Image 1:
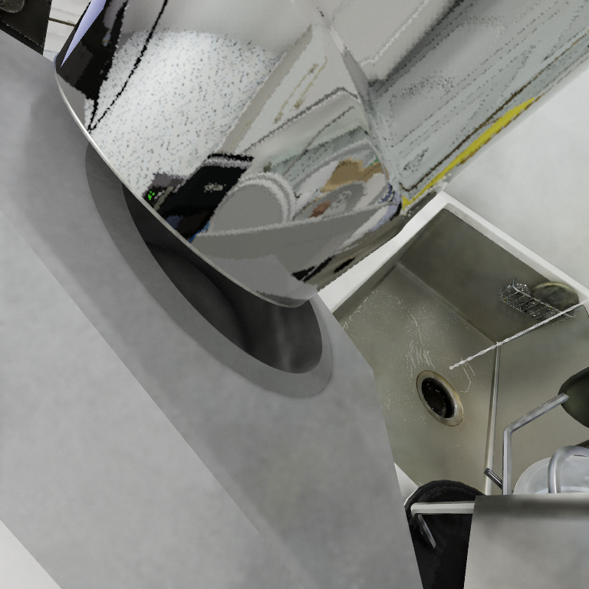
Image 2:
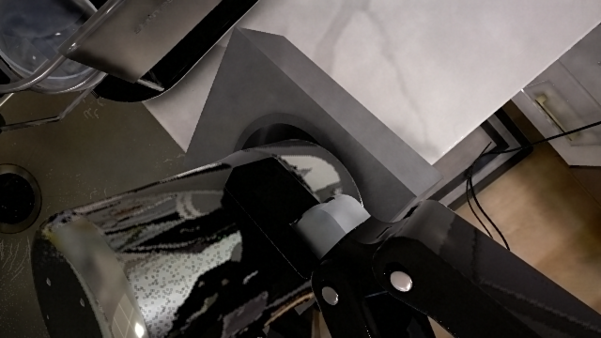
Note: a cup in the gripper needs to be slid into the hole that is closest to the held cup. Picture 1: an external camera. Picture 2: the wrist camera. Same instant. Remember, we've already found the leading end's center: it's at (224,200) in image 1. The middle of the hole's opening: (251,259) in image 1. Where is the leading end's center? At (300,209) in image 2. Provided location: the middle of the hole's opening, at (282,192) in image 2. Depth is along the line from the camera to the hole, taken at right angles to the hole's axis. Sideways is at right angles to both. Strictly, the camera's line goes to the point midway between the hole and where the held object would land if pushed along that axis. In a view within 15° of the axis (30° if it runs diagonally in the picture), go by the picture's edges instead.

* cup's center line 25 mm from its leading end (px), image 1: (298,127)
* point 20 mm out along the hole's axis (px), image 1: (305,216)
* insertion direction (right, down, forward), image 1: [-0.79, 0.55, 0.28]
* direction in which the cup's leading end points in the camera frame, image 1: [-0.77, 0.57, 0.28]
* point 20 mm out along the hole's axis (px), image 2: (255,202)
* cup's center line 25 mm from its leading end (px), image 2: (265,227)
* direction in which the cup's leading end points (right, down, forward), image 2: [0.59, -0.20, 0.78]
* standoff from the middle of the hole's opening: 5.8 mm
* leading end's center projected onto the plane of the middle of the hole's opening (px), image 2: (307,206)
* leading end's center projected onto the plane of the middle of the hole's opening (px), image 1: (209,214)
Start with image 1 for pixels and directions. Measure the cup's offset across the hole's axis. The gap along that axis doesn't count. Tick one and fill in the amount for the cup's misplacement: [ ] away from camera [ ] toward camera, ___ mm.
Toward camera, 1.6 mm
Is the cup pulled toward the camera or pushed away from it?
pulled
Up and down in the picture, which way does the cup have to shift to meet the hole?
Down
